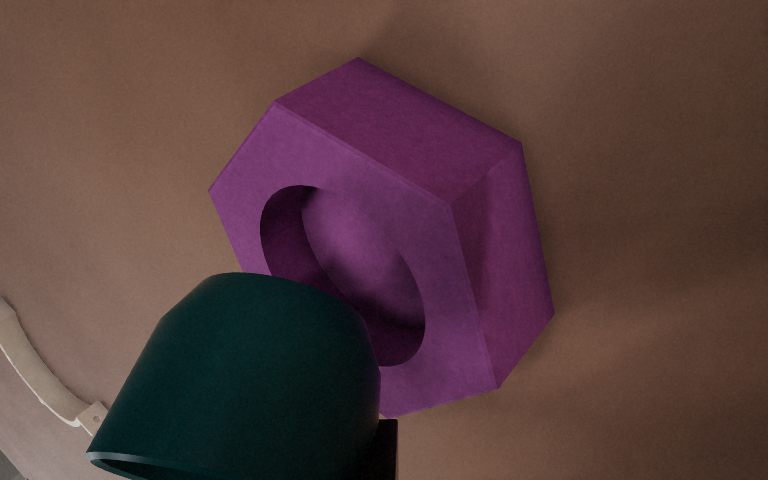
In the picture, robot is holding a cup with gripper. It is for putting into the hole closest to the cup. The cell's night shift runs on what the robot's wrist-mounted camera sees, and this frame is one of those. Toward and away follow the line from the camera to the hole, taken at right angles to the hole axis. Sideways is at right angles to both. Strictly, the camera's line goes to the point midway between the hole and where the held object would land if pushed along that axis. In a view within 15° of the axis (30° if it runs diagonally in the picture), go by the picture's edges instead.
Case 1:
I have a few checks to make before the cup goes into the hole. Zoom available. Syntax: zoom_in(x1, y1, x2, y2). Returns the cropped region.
zoom_in(70, 20, 530, 480)
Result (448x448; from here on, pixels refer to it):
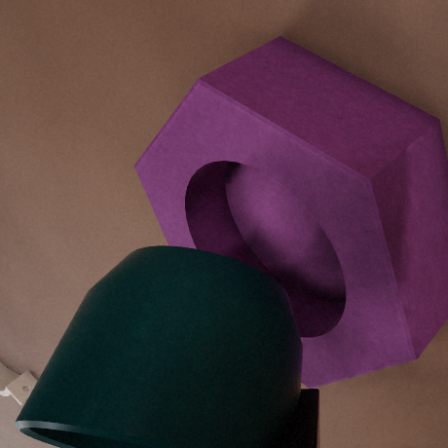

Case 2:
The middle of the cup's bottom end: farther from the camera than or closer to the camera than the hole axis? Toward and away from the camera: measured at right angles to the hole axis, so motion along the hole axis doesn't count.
farther

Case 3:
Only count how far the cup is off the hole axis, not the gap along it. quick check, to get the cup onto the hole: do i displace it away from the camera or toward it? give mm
toward the camera, 1 mm

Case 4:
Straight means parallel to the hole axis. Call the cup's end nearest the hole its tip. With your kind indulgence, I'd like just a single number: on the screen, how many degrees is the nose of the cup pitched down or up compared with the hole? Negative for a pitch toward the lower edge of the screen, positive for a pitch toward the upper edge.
+33°

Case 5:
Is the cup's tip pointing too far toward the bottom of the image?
No
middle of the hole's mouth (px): [259, 253]
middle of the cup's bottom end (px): [207, 284]
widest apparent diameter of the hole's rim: 209 px
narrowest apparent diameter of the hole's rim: 116 px
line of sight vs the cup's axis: 70 degrees
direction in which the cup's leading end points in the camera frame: [0.19, -0.86, 0.47]
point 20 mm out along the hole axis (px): [210, 295]
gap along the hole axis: 18 mm
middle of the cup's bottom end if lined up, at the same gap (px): [215, 291]
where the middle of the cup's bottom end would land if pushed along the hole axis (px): [252, 247]
